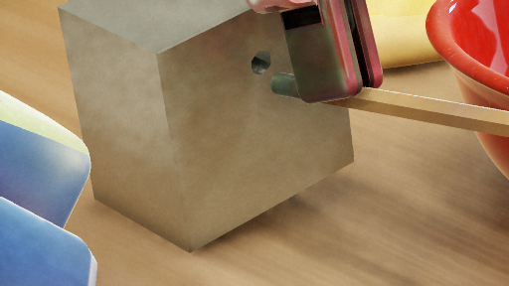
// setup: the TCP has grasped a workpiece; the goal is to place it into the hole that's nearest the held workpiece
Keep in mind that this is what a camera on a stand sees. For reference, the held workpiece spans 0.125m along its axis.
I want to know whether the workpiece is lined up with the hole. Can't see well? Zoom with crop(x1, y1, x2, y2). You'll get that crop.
crop(200, 20, 300, 120)
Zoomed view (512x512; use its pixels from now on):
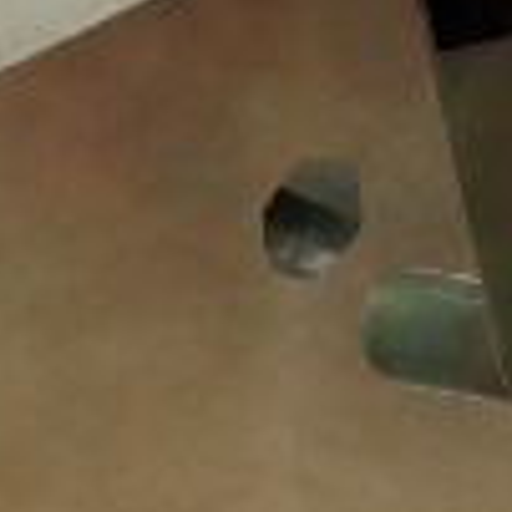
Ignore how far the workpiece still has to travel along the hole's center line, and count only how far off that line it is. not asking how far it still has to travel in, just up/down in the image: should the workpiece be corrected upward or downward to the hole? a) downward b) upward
b
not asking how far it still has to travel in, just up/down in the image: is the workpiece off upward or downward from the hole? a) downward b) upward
a
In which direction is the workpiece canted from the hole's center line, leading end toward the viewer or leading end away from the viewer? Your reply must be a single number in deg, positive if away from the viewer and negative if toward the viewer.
4
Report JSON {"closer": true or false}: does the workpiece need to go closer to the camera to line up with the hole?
{"closer": false}
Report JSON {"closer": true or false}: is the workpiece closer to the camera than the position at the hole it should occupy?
{"closer": true}
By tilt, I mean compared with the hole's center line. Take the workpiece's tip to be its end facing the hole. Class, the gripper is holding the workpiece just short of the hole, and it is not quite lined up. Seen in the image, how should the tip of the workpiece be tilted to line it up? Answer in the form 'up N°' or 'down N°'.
up 10°
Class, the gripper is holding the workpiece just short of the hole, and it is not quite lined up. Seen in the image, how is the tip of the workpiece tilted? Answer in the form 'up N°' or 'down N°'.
down 10°
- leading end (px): [397, 324]
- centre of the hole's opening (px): [312, 218]
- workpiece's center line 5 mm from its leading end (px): [455, 334]
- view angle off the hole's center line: 45°
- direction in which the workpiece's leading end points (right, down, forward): [-0.65, -0.14, 0.75]
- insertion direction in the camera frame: [-0.64, -0.31, 0.70]
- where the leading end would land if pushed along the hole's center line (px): [268, 266]
